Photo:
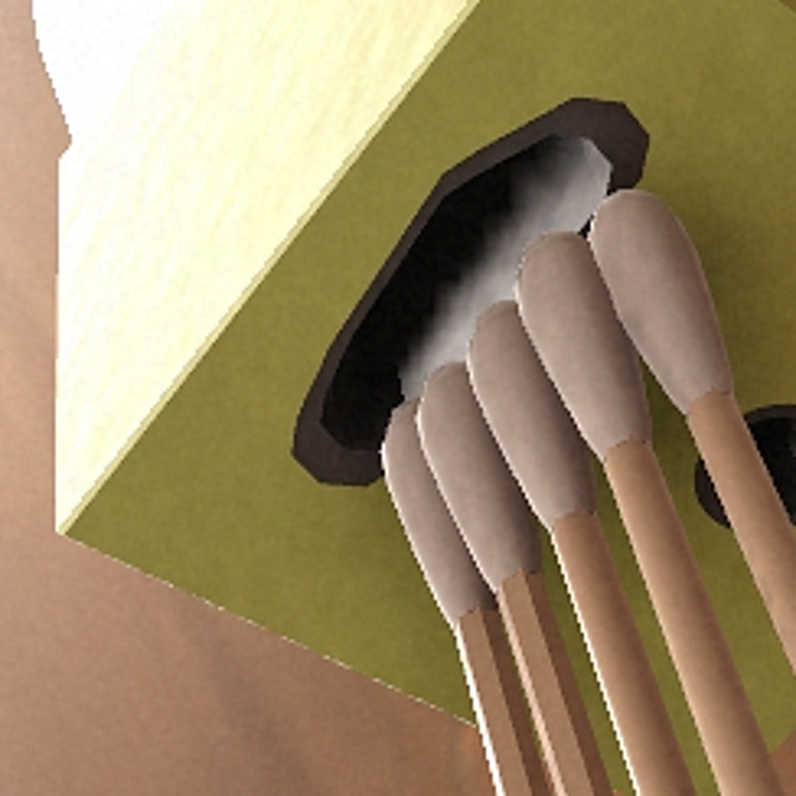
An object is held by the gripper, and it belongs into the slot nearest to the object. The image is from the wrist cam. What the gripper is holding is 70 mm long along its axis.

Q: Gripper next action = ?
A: Tilt the object's back end 11.9° toward the camera, pivoting on its leading end. Shift the object 2.4 mm left. Then slide it straight in.
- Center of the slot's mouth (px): (449, 290)
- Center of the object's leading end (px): (502, 303)
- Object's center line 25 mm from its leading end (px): (649, 732)
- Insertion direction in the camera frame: [-0.14, -0.47, 0.87]
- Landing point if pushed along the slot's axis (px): (493, 272)
